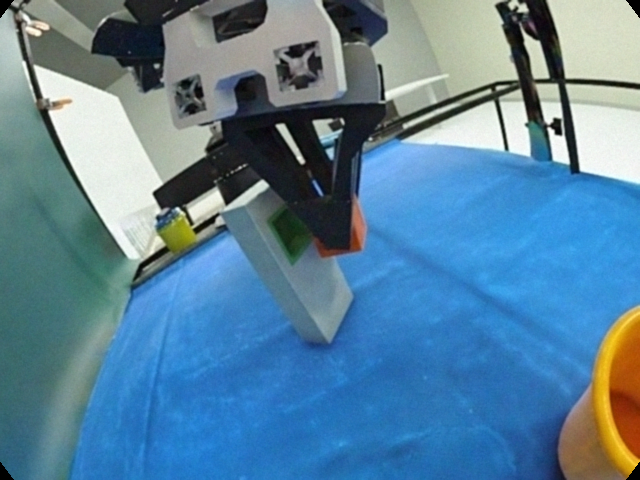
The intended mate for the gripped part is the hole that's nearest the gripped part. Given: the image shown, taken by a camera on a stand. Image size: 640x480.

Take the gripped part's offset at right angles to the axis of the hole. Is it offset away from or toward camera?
Away
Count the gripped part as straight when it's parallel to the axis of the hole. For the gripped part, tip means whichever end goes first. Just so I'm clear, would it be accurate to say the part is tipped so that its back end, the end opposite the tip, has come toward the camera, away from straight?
No
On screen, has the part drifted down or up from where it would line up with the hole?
Down
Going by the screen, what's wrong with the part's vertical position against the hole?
It's low
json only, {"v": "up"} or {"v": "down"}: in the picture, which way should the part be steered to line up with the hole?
{"v": "up"}
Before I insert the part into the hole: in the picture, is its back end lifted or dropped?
Lifted
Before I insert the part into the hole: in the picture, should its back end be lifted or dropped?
Dropped
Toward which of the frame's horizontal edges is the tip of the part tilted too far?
Toward the bottom edge
